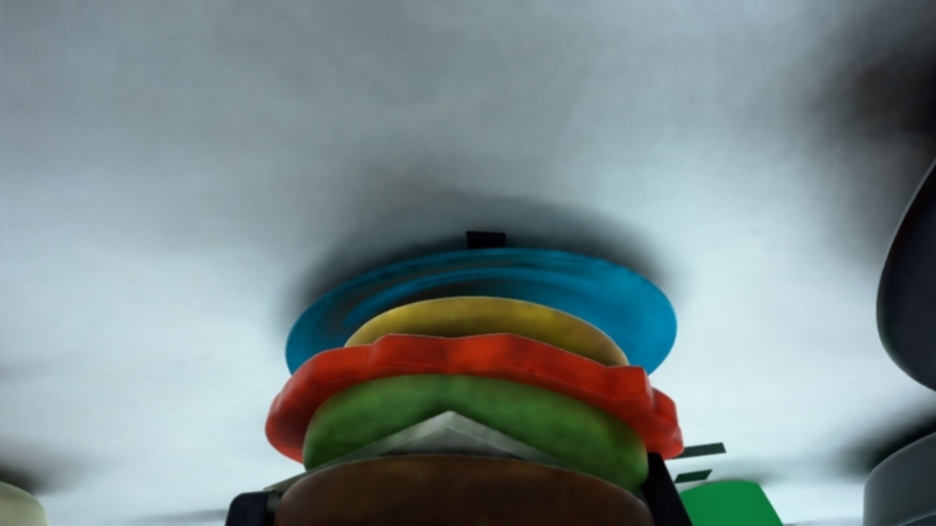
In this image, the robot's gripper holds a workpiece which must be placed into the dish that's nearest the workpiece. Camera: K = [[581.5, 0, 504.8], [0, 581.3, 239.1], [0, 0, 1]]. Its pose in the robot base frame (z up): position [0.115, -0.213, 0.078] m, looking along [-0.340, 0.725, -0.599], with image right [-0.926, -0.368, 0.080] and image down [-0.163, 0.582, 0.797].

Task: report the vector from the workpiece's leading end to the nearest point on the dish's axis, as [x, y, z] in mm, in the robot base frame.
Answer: [-8.8, 21.5, 0.0]
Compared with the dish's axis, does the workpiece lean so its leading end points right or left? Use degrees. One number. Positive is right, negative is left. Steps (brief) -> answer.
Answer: Leading end at (485, 364)
30 mm back along its center line: (476, 513)
If it were straight, that would be at (494, 513)
The difference has a component of 18.1 px left
At about 5.39 px/mm, that's 18.1 / 5.39 = 3.4 mm
Its back end leans asin(3.4 / 30) = 7° that way, so its leading end points right
Answer: +7
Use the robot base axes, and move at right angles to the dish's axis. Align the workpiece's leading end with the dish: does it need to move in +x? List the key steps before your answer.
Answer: Move right ≈ 0.2 mm, along [-0.93, -0.37, 0.00]
Move away from the camera ≈ 23.2 mm, along [-0.37, 0.93, 0.00]
x: 0.2 × -0.93 + 23.2 × -0.37 = -8.8 mm
Answer: No
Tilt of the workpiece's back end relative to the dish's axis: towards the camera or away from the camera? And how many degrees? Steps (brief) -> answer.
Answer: If it were straight, the workpiece would be seen about 65° from end-on
It's seen about 64° from end-on
Its back end leans 65 - 64 = 1° towards the camera, so its leading end points away from the camera
Answer: Towards, 1°
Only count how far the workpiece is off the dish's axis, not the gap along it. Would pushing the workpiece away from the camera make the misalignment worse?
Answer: No
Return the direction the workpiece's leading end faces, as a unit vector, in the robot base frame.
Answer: [-0.11, -0.03, -0.99]
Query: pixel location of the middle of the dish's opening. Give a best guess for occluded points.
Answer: (485, 364)
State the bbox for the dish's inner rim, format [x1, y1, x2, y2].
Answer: [306, 267, 660, 424]
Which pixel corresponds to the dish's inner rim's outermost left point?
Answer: (309, 377)
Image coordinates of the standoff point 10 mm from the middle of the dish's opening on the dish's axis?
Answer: (488, 400)
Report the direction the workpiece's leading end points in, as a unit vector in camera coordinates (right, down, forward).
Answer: [0.03, -0.79, 0.61]
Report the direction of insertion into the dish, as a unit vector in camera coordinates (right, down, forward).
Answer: [-0.08, -0.80, 0.60]
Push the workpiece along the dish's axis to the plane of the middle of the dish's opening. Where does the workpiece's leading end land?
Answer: (482, 320)
